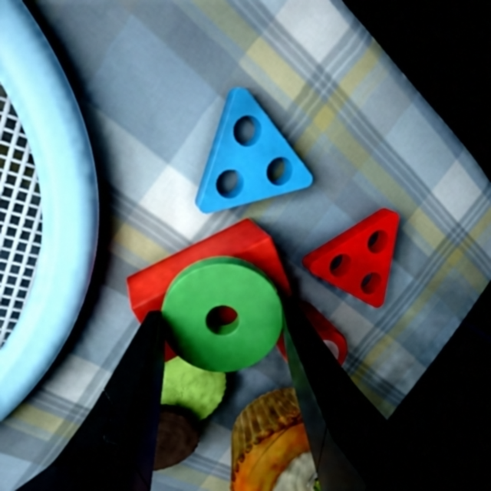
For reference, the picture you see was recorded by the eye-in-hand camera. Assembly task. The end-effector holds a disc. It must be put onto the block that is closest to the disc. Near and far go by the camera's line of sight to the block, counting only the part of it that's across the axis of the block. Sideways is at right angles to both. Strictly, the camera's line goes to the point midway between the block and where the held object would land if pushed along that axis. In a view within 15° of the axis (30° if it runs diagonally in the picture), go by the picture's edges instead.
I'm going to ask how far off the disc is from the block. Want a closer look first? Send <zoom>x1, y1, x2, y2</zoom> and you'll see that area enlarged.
<zoom>90, 160, 370, 440</zoom>
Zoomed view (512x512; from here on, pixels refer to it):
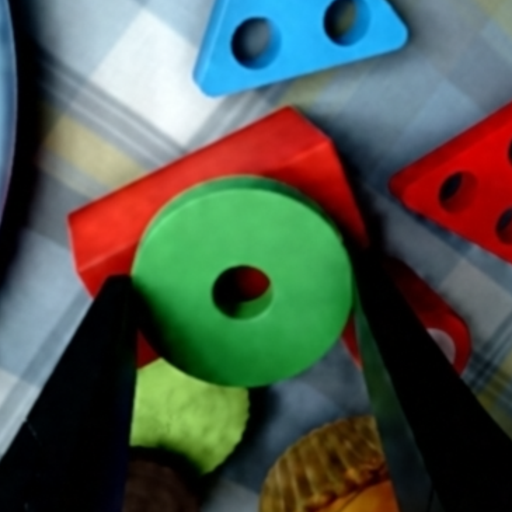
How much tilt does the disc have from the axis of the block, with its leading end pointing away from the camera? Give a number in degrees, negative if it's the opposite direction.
8
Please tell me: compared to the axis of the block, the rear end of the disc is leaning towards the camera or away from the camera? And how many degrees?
8° towards
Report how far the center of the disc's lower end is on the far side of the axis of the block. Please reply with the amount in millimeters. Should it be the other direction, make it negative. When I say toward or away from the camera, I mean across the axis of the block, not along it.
0.4
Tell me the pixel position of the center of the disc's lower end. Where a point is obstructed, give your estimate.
[242, 274]
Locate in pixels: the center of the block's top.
[233, 257]
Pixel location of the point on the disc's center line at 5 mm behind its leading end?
[242, 286]
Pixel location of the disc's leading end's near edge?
[195, 184]
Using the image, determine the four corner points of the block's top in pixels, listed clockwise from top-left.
[72, 269], [332, 137], [374, 247], [136, 375]
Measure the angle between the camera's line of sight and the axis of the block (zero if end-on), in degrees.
31
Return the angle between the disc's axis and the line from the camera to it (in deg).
27
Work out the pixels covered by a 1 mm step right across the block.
4.7
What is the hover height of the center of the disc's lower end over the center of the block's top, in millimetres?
7.2
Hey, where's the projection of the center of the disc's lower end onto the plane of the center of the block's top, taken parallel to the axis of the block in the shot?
[233, 259]
